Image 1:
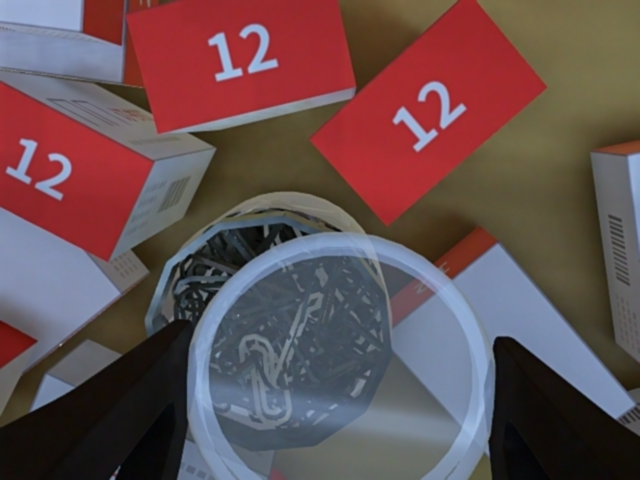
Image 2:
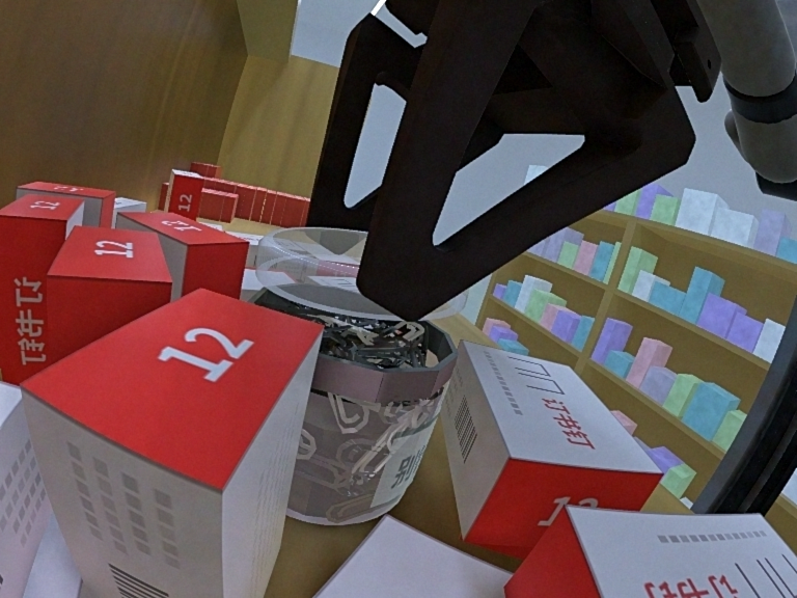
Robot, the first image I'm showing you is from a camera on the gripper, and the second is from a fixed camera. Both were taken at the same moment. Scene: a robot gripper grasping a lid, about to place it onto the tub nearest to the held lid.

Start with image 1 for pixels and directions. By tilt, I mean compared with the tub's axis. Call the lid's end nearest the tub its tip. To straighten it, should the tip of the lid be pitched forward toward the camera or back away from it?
The tip should be pitched forward toward the camera.

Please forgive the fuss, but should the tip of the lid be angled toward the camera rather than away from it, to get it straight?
Yes

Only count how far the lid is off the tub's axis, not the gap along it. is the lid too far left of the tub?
no

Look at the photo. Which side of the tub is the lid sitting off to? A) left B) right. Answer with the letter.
B

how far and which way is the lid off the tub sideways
15.0 mm right

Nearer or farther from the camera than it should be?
farther

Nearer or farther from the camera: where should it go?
nearer

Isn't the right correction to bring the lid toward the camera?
Yes
